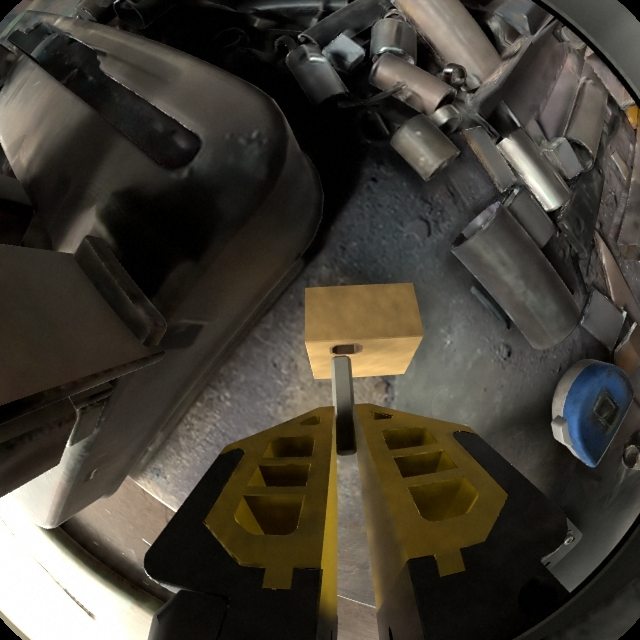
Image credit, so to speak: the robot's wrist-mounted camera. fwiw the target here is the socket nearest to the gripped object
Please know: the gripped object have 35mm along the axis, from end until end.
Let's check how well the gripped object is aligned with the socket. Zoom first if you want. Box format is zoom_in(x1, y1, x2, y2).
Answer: zoom_in(260, 290, 410, 440)
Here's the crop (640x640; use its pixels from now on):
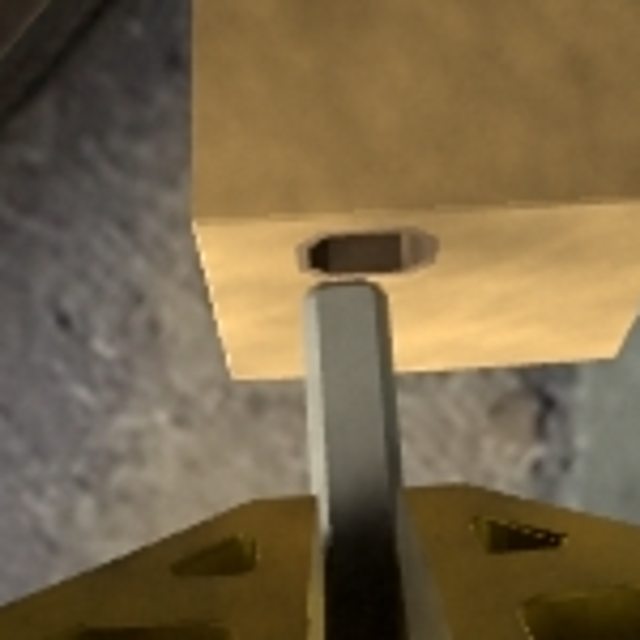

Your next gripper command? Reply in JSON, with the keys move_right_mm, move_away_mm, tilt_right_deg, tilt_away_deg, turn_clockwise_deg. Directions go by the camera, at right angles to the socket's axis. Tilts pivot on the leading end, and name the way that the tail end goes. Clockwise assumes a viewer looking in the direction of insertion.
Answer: {"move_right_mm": 2.2, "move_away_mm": 3.5, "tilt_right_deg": -1, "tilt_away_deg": 2, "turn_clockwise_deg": 0}

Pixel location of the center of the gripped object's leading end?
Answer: [343, 286]

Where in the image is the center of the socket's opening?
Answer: [367, 254]

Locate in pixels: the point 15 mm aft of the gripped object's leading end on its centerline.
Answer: [354, 456]

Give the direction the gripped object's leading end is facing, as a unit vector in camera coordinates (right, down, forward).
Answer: [-0.03, -0.84, 0.54]

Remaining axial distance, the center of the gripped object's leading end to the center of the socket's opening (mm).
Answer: 4.4 mm

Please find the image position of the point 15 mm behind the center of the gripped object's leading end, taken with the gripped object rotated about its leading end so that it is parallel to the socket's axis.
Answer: [352, 458]

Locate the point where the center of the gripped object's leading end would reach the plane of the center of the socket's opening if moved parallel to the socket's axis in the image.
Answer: [340, 238]

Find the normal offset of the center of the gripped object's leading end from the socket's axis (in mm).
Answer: 4.2
